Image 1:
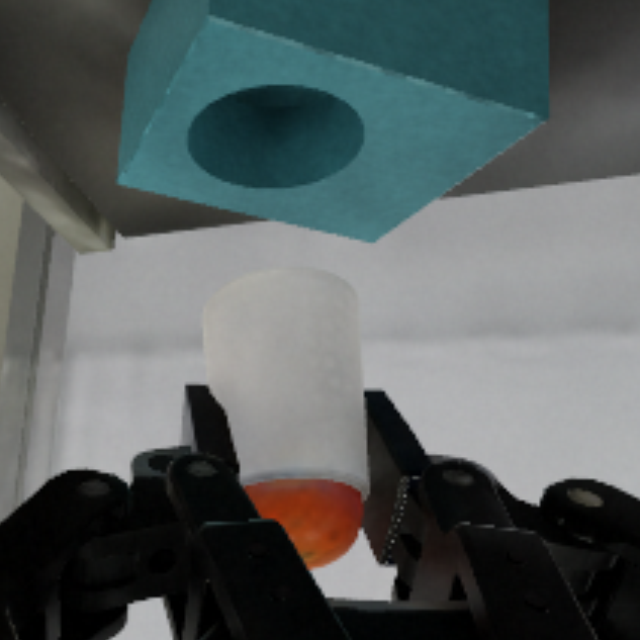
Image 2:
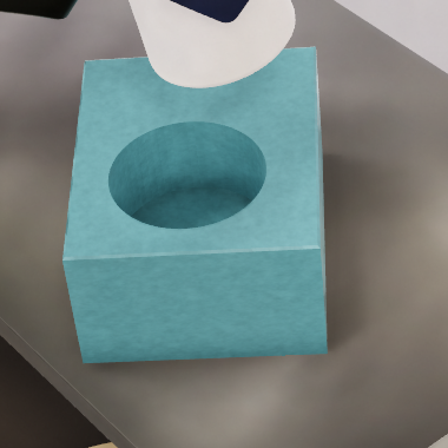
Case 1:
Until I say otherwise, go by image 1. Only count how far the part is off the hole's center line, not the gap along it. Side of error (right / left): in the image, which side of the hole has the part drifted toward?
Right
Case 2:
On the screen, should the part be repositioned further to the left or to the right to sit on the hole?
It should be repositioned further to the left.
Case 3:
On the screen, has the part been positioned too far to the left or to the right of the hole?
It has been positioned too far to the right.
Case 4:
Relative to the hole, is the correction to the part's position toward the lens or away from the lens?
Toward the lens
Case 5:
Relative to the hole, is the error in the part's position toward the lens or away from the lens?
Away from the lens
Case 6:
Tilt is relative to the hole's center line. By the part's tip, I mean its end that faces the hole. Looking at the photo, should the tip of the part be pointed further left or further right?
It should be pointed further right.
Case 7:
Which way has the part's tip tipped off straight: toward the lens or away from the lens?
Away from the lens, by 11°.
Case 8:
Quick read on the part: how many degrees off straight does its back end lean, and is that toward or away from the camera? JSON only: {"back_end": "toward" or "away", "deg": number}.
{"back_end": "toward", "deg": 11}
